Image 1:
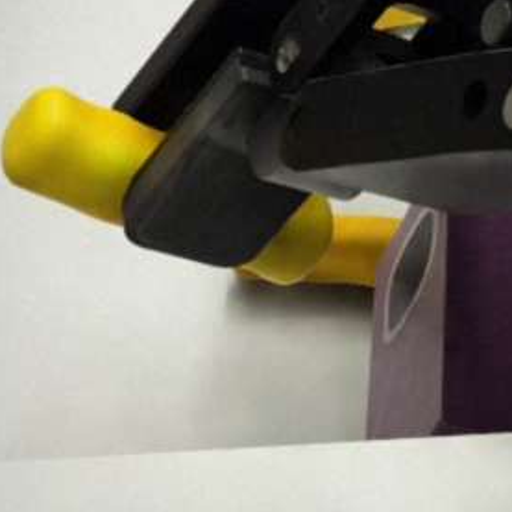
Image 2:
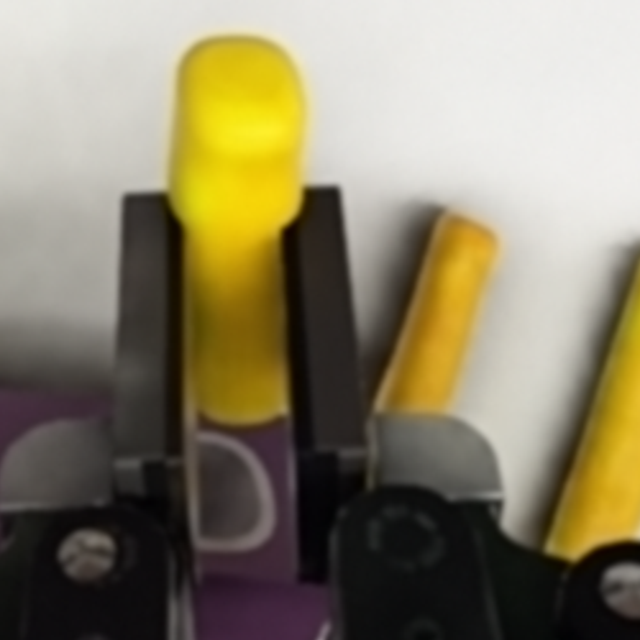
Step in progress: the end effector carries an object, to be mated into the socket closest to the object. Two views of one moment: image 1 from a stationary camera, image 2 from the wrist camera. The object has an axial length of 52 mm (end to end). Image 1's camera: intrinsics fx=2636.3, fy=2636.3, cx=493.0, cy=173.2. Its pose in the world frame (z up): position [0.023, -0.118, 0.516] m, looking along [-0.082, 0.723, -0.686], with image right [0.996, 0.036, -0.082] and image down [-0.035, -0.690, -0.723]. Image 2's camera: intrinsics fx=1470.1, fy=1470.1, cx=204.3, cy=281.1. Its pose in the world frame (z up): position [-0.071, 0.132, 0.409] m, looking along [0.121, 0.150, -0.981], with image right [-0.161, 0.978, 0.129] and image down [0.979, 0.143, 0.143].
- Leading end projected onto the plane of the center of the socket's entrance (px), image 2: (212, 470)
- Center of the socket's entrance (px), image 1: (409, 270)
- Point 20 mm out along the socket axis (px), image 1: (287, 229)
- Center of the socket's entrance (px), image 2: (195, 485)
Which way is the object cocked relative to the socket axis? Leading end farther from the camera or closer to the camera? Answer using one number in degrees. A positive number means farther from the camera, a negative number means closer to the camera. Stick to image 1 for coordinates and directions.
20
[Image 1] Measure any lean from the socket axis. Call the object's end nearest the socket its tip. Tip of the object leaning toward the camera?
No
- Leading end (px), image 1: (314, 242)
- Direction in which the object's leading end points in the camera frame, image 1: [0.76, 0.32, 0.57]
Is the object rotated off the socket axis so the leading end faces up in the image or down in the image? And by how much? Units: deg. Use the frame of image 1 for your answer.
Down, 2 deg
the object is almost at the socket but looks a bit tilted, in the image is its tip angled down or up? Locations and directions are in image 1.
its tip is angled down.
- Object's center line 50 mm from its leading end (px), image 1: (32, 135)
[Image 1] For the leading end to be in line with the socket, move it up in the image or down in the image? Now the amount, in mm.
Up, 0.6 mm
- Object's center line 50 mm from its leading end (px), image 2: (240, 89)
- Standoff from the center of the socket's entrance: 14.7 mm
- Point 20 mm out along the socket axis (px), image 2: (229, 365)
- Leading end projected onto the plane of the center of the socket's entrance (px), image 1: (402, 272)
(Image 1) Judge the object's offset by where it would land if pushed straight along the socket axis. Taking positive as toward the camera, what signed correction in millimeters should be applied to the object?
+3.9 mm
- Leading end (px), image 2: (237, 384)
